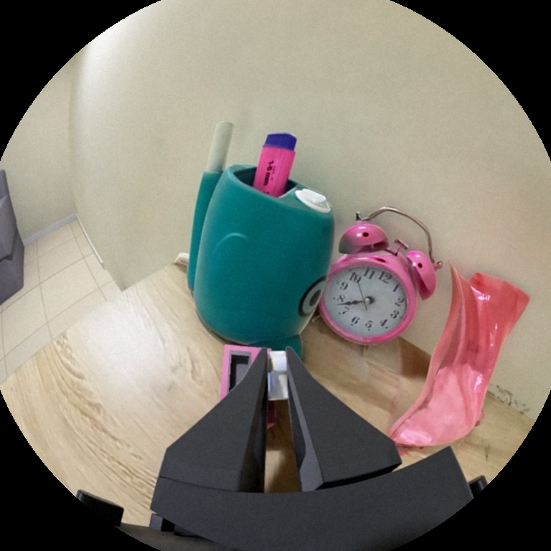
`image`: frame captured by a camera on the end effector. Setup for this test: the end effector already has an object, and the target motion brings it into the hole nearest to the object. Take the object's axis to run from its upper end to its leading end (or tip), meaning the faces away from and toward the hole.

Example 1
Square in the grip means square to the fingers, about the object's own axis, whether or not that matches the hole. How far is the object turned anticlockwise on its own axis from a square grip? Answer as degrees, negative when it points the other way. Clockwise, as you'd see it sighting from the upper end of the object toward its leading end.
2
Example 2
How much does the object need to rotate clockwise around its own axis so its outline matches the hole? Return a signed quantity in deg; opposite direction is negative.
2
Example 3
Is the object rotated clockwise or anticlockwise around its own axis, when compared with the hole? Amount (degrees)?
2° anticlockwise
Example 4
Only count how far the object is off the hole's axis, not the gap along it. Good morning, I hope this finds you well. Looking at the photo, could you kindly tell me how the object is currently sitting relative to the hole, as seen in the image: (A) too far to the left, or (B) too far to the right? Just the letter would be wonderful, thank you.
B
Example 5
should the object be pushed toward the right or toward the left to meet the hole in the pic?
toward the left
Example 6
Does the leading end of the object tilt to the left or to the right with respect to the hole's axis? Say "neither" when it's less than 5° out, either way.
neither
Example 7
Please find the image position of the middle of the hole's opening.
[239, 375]
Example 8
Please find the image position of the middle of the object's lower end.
[275, 377]
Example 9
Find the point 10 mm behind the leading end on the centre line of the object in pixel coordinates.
[278, 373]
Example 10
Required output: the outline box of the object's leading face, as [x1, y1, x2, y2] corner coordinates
[265, 355, 286, 400]
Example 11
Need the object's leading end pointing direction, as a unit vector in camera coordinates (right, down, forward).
[-0.14, 0.63, 0.76]
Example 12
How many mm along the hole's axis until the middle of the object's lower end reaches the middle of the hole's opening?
8.9 mm
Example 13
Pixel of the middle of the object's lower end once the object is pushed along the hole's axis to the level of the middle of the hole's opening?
[272, 382]
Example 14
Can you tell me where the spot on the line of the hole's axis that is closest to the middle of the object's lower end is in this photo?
[240, 369]
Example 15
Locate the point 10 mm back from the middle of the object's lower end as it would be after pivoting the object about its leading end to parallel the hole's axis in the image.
[280, 370]
